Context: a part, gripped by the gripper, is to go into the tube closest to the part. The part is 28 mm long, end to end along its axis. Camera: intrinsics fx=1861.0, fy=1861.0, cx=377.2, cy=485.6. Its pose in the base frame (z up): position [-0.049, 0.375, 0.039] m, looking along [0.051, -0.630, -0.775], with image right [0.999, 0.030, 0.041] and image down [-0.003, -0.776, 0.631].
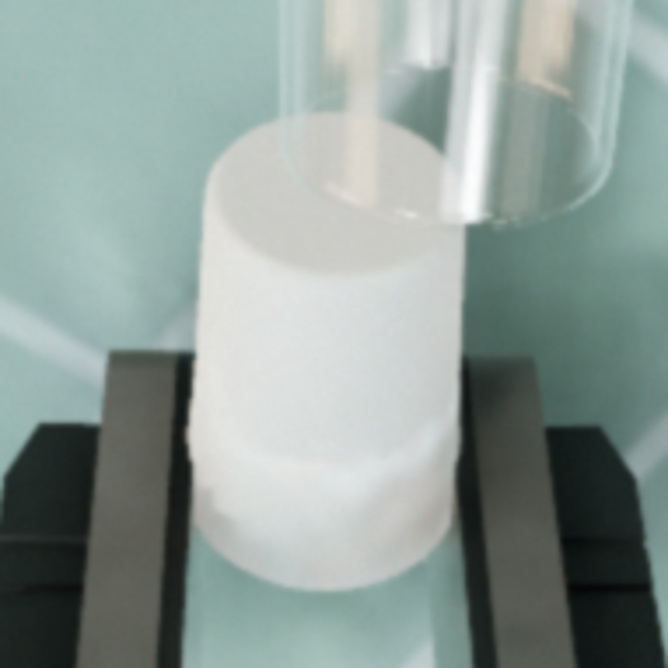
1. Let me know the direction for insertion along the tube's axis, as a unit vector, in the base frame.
[0.00, 1.00, 0.00]
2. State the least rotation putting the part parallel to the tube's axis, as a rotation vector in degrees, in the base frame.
[-11, 0, 1]
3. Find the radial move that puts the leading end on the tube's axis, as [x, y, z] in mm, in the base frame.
[6.5, 0.0, 0.2]
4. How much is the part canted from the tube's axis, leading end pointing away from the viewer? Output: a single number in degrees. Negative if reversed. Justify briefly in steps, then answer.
Leading end at (336,190)
20 mm back along its center line: (325,410)
If it were straight, that would be at (331,449)
The difference has a component of 34.6 px away from the viewer
At about 8.92 px/mm, that's 34.6 / 8.92 = 3.9 mm
Its back end leans asin(3.9 / 20) = 11° that way, so its leading end points toward the viewer
Answer: -11
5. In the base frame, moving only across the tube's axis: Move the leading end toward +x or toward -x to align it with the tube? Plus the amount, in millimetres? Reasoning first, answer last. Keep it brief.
Move to the right ≈ 6.5 mm, along [1.00, 0.00, 0.07]
Move away from the viewer ≈ 0.2 mm, along [0.07, 0.00, -1.00]
x: 6.5 × 1.0 + 0.2 × 0.07 = 6.5 mm
Answer: +x, 6.5 mm
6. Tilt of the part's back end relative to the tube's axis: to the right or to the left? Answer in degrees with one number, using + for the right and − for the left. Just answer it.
-2
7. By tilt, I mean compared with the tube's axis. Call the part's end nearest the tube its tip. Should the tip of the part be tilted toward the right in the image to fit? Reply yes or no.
no
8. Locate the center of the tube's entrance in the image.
(445,147)
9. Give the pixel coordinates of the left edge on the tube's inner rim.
(293,141)
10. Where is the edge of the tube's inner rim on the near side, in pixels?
(446,226)
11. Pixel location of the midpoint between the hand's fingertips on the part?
(320,498)
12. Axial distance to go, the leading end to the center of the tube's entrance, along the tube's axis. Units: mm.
3.1 mm
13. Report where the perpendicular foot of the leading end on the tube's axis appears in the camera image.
(443,192)
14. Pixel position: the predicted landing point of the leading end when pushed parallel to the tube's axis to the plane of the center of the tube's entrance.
(336,144)
